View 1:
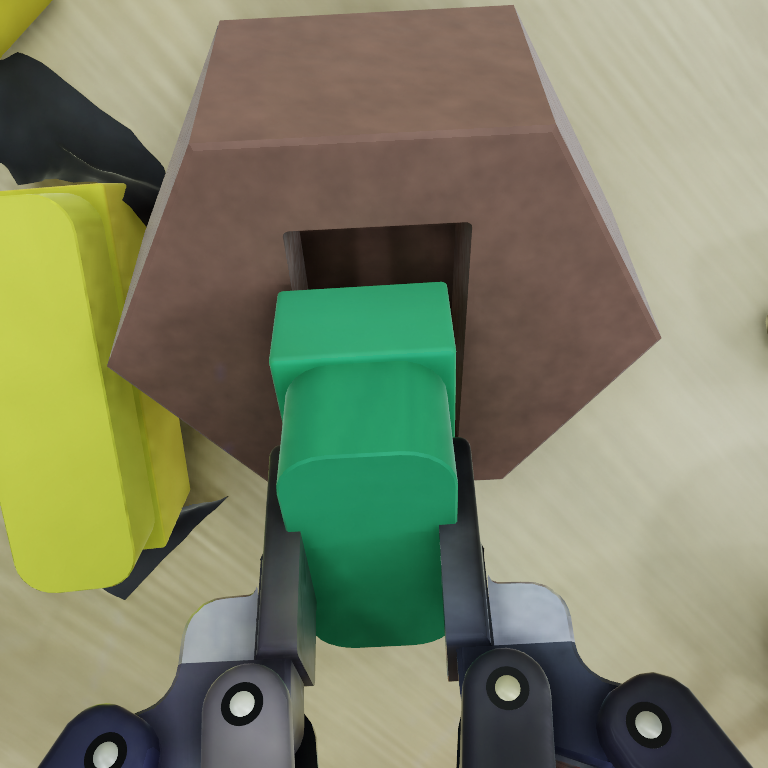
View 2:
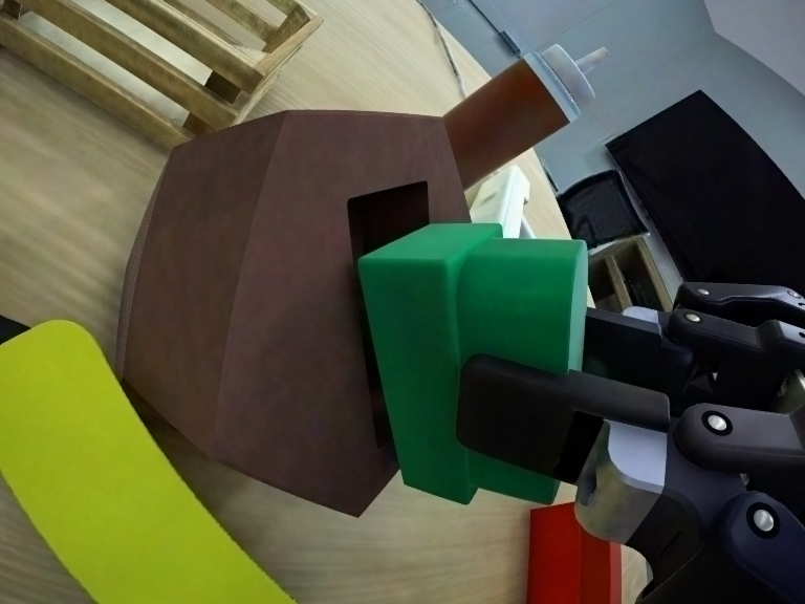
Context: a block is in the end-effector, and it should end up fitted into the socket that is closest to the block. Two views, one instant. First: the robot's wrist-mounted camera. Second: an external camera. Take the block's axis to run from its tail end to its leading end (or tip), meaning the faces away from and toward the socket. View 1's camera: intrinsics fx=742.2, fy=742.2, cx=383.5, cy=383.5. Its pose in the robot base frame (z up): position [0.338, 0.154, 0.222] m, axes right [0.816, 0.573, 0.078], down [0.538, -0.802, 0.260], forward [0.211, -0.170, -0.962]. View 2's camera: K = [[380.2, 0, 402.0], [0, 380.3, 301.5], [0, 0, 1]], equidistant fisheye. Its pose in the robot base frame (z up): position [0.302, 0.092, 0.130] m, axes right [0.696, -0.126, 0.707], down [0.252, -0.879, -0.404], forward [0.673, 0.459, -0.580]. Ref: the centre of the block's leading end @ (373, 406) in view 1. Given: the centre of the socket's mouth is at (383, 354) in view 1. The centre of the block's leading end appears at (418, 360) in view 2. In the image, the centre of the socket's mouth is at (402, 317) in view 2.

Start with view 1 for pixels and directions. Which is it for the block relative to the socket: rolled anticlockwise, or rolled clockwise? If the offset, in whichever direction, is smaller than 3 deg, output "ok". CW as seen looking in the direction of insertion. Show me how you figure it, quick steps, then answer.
Across its leading end, its midline runs from (299, 410) to (446, 402)
Matched to the socket, that would run from (299, 409) to (446, 403)
So it's rolled about 1° anticlockwise
Final answer: ok
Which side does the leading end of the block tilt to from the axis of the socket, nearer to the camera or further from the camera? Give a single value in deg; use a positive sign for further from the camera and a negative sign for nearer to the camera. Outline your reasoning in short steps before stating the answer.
If it were straight, the block would be seen about 51° from end-on
It's seen about 46° from end-on
Its tail end leans 51 - 46 = 5° nearer to the camera, so its leading end points further from the camera
Final answer: +5
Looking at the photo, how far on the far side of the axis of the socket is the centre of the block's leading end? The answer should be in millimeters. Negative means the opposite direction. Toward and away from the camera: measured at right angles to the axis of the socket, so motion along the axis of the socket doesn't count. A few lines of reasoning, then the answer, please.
View 1: leading end at (373, 406), socket at (383, 354)
View 2: leading end at (418, 360), socket at (402, 317)
Let g be the gap along the axis, d the offset away from view 1's camera, and s the offset to the right in view 1
s ≈ -2.7 mm
In view 1 it looks 10.9 mm out along the axis: 0.73 g + 0.68 d + 0.01 s = 10.9
In view 2 it looks 9.8 mm across the axis (down is positive): 0.87 d - 0.48 s = 9.8
Solving: g = 5.9 mm, d = 9.8 mm
Final answer: +9.8
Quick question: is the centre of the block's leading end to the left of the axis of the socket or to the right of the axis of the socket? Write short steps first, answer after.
Leading end at (373, 406), socket at (383, 354)
Gap along the axis ≈ 5.8 mm
Pushed straight in, it lands at (372, 385)
Its miss has a component of 12.8 px to the left
Scale that way ≈ 4.72 px/mm
Offset = 12.8 / 4.72 = 2.7 mm
Final answer: left
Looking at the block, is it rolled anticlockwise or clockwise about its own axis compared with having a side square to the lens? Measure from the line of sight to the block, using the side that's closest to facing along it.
anticlockwise
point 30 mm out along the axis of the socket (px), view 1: (389, 475)
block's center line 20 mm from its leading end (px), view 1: (374, 481)
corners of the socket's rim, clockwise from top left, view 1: (281, 231), (472, 221), (458, 443), (319, 450)
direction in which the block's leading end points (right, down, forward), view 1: [-0.02, -0.70, 0.72]
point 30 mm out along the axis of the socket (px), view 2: (518, 341)
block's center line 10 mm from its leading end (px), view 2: (454, 367)
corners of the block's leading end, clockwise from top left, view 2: (356, 259), (432, 223), (454, 419), (404, 486)
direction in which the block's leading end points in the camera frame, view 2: [-0.84, -0.08, 0.54]
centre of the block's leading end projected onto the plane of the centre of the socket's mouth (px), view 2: (398, 355)
